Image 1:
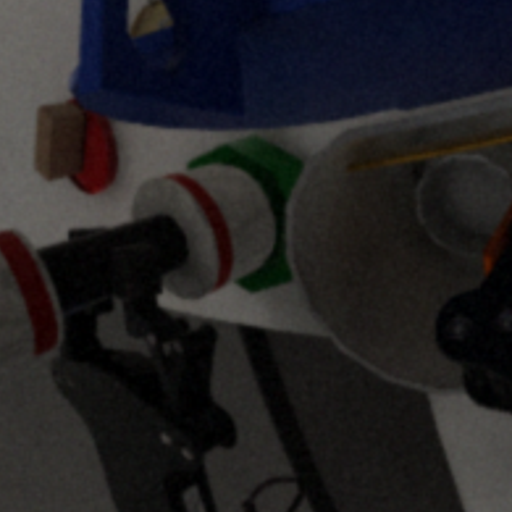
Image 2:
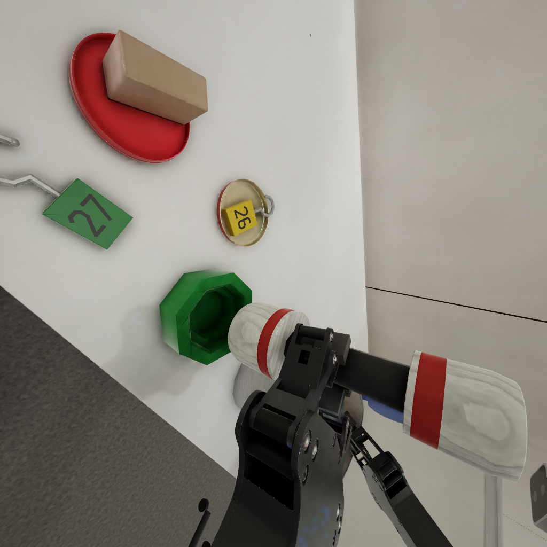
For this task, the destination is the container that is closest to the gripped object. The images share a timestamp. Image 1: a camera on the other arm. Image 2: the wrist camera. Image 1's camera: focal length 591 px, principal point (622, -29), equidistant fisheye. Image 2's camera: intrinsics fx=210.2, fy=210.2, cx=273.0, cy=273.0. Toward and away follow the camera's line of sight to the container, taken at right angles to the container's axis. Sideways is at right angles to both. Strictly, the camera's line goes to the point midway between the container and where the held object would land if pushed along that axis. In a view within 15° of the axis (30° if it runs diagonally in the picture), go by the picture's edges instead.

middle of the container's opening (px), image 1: (236, 221)
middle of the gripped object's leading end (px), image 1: (236, 215)
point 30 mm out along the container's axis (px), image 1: (201, 239)
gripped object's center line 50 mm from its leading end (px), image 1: (163, 243)
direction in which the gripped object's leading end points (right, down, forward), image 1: [0.07, 0.11, 0.99]
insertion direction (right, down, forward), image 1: [0.01, 0.07, 1.00]
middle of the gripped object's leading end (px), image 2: (249, 330)
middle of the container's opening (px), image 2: (220, 318)
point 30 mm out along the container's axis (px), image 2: (244, 329)
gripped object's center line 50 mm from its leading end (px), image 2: (297, 348)
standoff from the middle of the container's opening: 19 mm
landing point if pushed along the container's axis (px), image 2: (235, 323)
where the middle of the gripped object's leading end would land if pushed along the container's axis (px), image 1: (258, 205)
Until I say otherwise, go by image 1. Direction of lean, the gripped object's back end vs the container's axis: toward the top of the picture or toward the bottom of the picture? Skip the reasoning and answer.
up
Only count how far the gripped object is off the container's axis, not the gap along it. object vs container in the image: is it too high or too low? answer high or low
high
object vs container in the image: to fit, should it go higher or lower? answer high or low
low
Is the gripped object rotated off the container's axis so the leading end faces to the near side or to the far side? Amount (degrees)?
near side, 2°
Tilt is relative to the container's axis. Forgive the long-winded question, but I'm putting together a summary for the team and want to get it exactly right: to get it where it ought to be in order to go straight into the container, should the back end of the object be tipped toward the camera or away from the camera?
Toward
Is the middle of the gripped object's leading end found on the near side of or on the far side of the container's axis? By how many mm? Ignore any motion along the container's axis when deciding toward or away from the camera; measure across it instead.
near side, 20 mm
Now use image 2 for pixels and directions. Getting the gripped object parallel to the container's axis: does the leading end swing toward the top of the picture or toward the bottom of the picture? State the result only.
up
